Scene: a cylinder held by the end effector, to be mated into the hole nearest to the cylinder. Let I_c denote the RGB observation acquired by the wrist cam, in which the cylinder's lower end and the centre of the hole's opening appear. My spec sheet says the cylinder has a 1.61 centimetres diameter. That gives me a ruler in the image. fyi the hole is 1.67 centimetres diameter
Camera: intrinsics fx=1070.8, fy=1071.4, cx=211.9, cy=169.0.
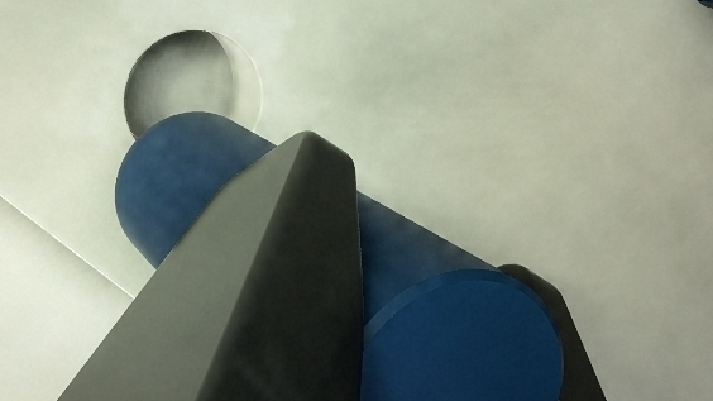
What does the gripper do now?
Tilt the cylinder's back end 6° left, pivoting on its leading end. Shift the cylinder 5.3 mm right and 5.2 mm up in the image. Then slide it straight in.
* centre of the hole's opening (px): (194, 100)
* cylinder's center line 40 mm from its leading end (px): (381, 341)
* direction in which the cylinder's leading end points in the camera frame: [-0.34, -0.24, 0.91]
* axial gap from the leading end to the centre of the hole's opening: 21.7 mm
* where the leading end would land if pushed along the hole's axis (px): (151, 144)
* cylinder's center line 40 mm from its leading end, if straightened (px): (322, 337)
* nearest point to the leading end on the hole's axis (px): (241, 136)
